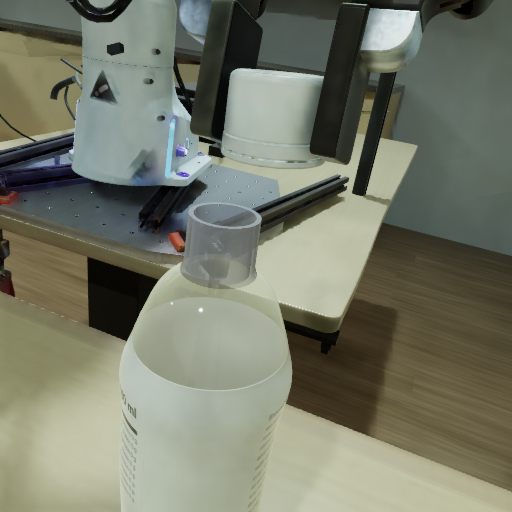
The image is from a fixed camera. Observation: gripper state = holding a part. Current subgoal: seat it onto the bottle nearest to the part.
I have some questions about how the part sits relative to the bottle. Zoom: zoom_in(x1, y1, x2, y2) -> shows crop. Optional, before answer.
zoom_in(170, 10, 430, 270)
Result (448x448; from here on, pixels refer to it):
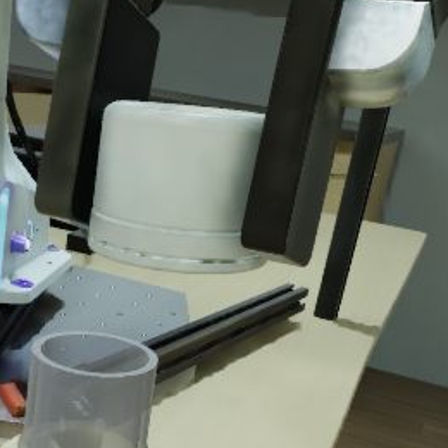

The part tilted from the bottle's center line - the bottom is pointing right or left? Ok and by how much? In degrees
Right, 3°

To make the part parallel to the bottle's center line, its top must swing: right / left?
Right

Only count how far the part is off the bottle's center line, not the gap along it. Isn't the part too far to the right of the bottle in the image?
Yes

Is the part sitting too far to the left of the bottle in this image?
No

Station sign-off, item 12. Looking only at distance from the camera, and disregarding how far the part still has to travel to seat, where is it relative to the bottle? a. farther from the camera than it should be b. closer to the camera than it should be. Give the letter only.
b

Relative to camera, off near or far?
Near

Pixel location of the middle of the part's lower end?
(177, 253)

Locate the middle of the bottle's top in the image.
(95, 352)

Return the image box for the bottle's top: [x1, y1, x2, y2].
[32, 330, 157, 376]

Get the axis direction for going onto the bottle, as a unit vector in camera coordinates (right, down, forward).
[-0.14, 0.90, 0.42]

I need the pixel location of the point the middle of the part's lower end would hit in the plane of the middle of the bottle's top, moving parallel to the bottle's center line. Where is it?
(159, 372)

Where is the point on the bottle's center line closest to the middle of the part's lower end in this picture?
(109, 235)
